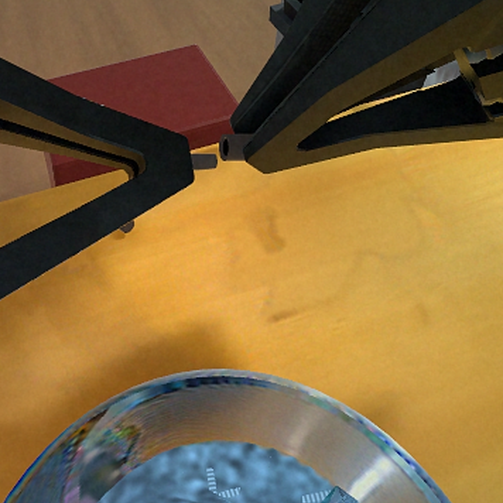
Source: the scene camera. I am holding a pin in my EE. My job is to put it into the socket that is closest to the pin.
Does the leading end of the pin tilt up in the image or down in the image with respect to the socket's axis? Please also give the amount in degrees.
up, 1°
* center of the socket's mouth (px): (224, 147)
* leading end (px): (214, 161)
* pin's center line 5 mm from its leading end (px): (199, 161)
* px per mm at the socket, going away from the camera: 1.3
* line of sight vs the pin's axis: 68°
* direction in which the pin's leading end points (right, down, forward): [0.95, -0.09, 0.31]
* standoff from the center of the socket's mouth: 3.8 mm
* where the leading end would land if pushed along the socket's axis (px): (226, 161)
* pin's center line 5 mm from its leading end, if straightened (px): (199, 161)
